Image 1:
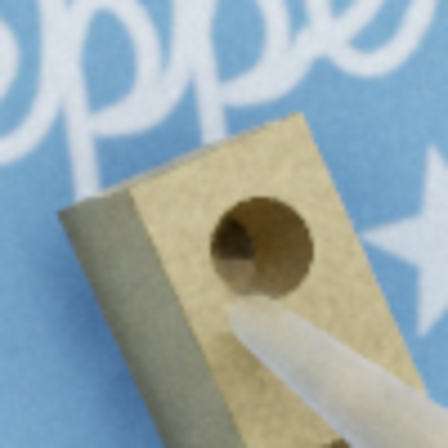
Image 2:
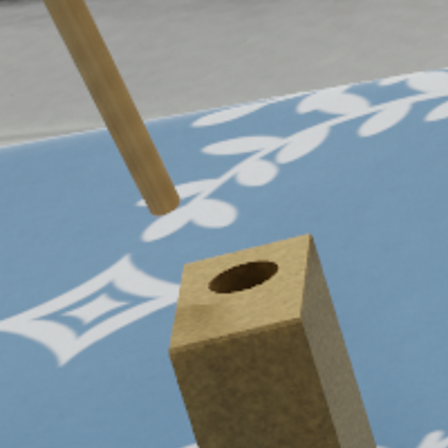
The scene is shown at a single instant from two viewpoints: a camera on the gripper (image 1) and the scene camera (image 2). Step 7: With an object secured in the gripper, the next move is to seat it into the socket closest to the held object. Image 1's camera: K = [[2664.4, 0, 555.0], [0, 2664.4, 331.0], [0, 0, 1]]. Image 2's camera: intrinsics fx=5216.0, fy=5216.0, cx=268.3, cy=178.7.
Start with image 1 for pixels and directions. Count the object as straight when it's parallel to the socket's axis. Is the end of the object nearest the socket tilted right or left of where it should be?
right

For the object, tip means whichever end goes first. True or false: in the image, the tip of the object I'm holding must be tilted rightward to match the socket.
False
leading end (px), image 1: (254, 318)

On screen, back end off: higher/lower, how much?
Lower, 6.5°

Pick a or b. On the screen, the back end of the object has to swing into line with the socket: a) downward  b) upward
b
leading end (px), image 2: (167, 209)
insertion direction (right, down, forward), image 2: [0.28, 0.90, 0.34]
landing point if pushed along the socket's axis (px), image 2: (195, 300)
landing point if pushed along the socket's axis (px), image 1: (220, 320)

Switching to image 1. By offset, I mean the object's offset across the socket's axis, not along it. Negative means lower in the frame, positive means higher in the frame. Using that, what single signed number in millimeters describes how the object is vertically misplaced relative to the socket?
-6 mm

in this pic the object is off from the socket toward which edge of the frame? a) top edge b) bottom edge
b
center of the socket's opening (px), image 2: (243, 277)
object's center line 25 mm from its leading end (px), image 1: (298, 353)
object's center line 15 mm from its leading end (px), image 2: (116, 107)
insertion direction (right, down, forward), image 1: [-0.33, 0.01, 0.94]
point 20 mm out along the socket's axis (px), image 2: (199, 133)
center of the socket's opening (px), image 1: (262, 249)
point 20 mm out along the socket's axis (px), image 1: (319, 240)
